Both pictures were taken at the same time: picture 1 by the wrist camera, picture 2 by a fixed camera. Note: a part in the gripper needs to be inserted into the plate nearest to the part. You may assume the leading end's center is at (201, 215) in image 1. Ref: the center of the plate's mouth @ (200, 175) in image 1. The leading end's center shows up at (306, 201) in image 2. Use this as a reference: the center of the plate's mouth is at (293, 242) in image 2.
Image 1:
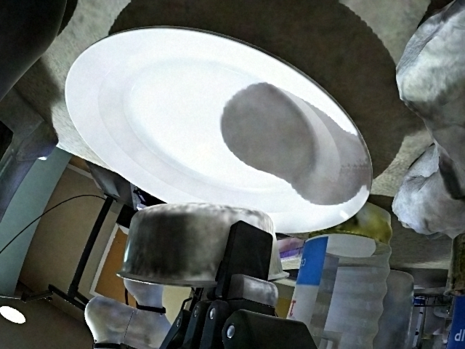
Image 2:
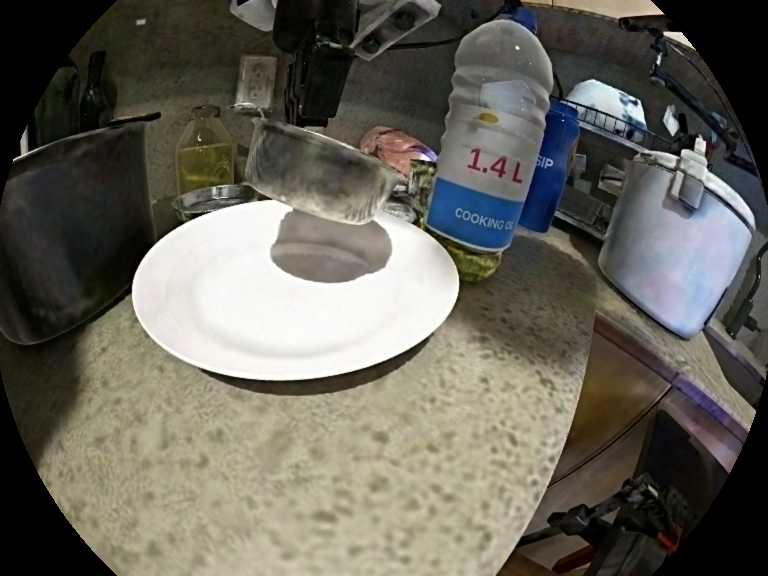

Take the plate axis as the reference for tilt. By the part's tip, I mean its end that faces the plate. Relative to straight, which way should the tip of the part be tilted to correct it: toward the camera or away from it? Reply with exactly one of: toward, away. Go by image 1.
away
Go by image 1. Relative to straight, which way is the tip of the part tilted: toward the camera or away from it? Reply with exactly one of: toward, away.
toward
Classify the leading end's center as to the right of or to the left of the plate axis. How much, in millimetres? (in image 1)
right, 11 mm
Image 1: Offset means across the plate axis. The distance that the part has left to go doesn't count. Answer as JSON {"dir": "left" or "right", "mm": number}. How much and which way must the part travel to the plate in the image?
{"dir": "left", "mm": 11}
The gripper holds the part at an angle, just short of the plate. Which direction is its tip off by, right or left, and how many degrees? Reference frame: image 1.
Left, 19 degrees
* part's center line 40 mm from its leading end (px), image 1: (201, 274)
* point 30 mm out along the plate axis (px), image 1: (186, 212)
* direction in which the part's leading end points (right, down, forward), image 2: [-0.41, 0.85, 0.33]
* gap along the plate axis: 29 mm
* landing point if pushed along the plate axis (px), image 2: (304, 238)
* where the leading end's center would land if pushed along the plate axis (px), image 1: (214, 179)
